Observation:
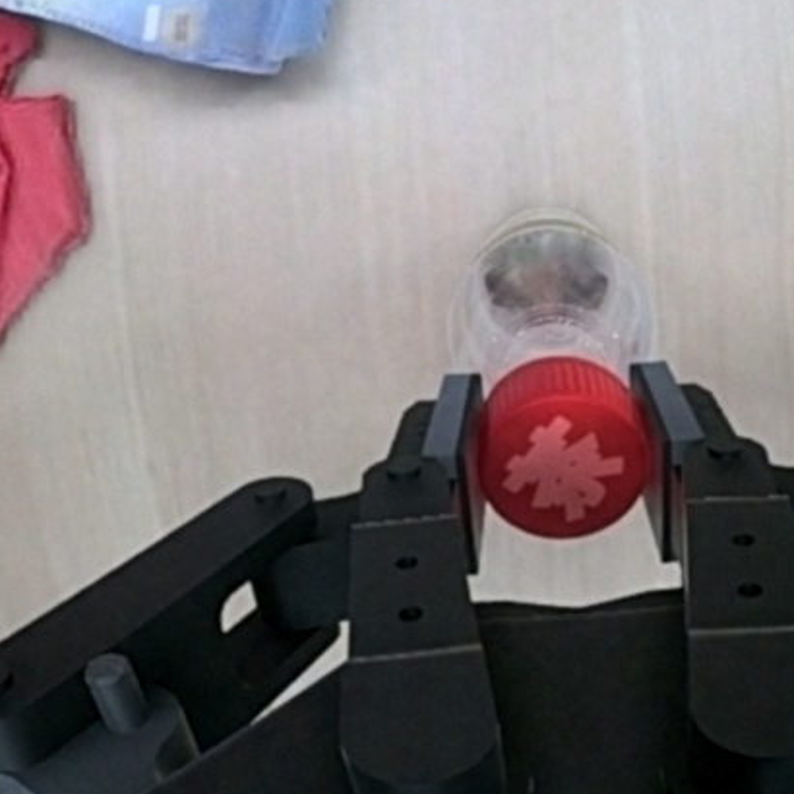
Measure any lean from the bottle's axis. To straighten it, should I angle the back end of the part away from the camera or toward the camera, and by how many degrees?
Toward the camera, 9 degrees
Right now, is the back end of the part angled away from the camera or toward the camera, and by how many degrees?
Away from the camera, 9 degrees
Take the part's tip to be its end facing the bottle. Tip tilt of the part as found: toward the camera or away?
As found, the tip is tilted 9° toward the camera.
